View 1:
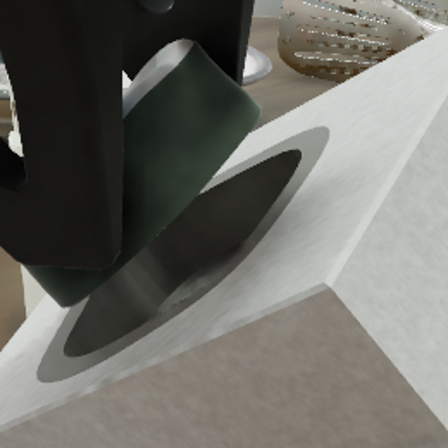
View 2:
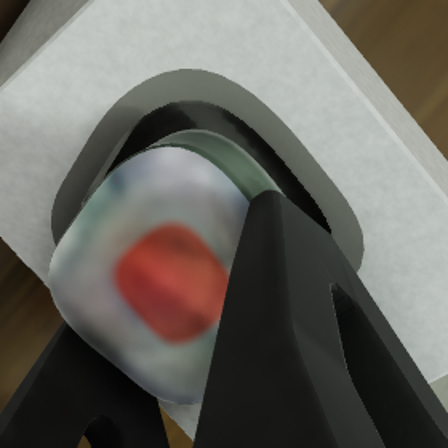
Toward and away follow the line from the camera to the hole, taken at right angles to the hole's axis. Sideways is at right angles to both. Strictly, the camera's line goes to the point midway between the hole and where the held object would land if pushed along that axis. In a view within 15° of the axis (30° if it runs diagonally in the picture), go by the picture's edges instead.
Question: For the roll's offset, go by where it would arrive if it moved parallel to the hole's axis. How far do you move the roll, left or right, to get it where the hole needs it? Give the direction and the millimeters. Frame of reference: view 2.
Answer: 2 mm left
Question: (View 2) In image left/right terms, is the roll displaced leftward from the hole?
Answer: No
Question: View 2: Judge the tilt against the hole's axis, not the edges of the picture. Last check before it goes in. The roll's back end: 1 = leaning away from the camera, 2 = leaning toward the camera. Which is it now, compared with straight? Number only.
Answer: 2
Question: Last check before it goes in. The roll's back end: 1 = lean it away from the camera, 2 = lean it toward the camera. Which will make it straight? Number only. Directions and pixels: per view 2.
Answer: 1
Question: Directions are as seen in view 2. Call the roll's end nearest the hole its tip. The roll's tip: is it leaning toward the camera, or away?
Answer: away
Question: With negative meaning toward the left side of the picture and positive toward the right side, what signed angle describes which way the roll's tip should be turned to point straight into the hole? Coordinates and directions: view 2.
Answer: -7°
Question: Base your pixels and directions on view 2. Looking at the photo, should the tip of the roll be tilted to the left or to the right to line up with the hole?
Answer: To the left.
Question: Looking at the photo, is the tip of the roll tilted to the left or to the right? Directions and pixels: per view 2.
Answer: To the right.
